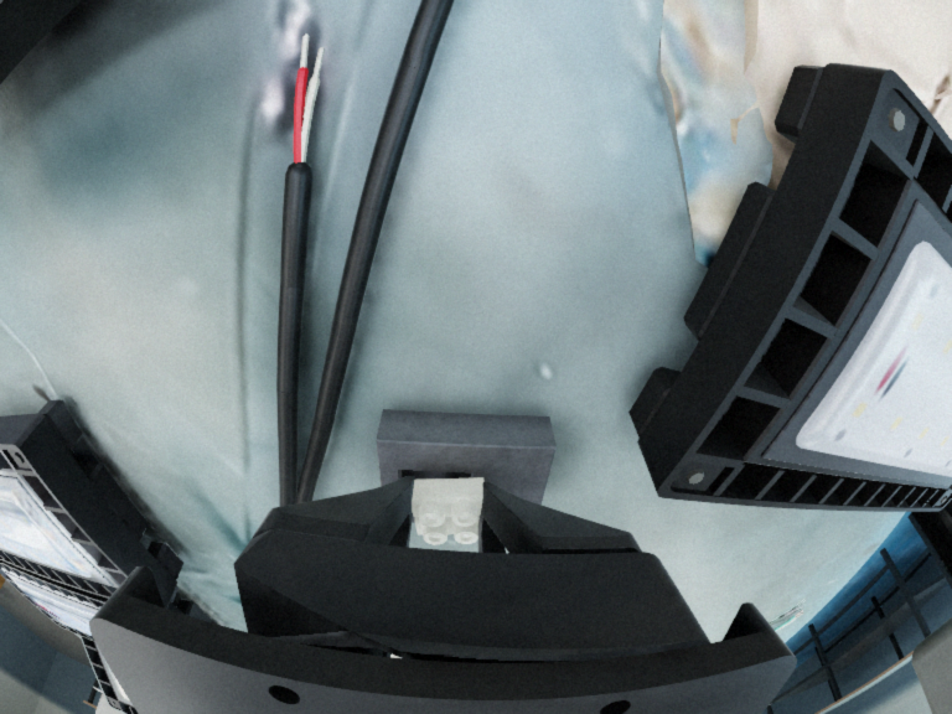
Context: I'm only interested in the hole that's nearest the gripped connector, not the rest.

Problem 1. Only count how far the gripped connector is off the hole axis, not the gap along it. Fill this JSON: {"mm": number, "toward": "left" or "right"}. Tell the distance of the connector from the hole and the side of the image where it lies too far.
{"mm": 5.3, "toward": "right"}
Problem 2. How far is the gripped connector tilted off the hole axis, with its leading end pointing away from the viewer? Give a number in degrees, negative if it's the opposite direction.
-1
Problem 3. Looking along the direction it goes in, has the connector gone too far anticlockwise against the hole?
Yes
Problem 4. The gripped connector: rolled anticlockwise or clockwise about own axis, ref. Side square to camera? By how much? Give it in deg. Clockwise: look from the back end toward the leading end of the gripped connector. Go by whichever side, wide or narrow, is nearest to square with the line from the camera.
Anticlockwise, 5°
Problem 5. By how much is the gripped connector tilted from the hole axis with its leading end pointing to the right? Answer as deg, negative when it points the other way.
0
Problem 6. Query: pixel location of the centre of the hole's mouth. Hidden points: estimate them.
(435, 493)
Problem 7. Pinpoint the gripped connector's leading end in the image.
(450, 495)
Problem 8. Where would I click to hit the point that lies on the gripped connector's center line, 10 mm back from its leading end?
(449, 518)
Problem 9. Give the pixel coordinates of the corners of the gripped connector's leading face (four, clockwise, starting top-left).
(412, 476), (483, 474), (485, 511), (420, 513)
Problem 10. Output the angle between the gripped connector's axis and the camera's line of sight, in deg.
51°
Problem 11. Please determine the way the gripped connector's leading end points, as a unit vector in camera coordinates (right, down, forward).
[-0.02, -0.55, 0.83]
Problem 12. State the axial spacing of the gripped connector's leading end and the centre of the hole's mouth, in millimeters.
1.0 mm
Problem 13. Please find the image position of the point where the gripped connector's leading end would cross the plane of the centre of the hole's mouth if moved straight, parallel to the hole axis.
(450, 493)
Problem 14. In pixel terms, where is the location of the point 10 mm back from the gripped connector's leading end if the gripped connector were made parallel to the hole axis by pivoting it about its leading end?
(449, 518)
